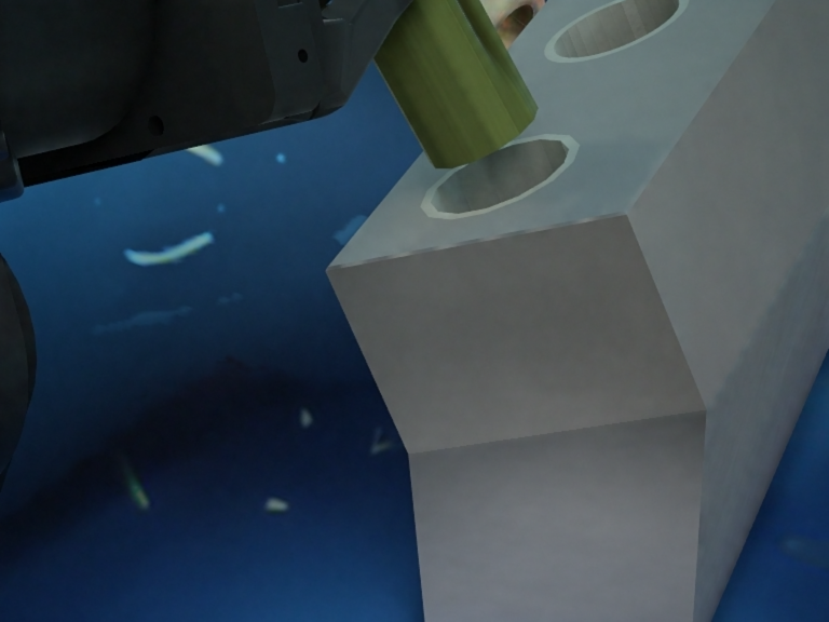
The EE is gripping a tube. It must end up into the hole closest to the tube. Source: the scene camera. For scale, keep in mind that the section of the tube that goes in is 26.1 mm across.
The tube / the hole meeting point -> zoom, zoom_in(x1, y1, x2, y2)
zoom_in(340, 0, 680, 340)
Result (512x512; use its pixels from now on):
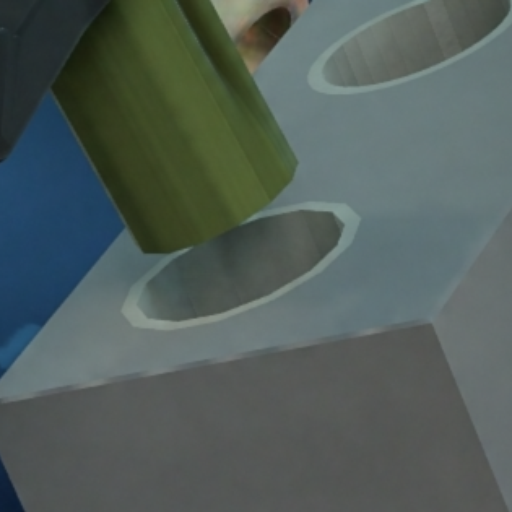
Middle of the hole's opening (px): [240, 264]
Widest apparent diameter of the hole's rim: 221 px
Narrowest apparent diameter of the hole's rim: 75 px
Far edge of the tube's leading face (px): [205, 176]
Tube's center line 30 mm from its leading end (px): [117, 24]
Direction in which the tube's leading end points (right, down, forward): [0.47, 0.81, 0.35]
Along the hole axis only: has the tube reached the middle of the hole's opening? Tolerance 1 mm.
No
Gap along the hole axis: 10 mm
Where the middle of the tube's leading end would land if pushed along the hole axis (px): [242, 263]
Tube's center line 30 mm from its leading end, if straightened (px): [137, 15]
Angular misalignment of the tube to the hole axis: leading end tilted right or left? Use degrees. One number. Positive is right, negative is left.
5.8
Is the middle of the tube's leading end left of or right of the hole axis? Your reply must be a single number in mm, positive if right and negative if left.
0
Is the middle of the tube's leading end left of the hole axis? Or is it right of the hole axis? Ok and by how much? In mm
0 mm
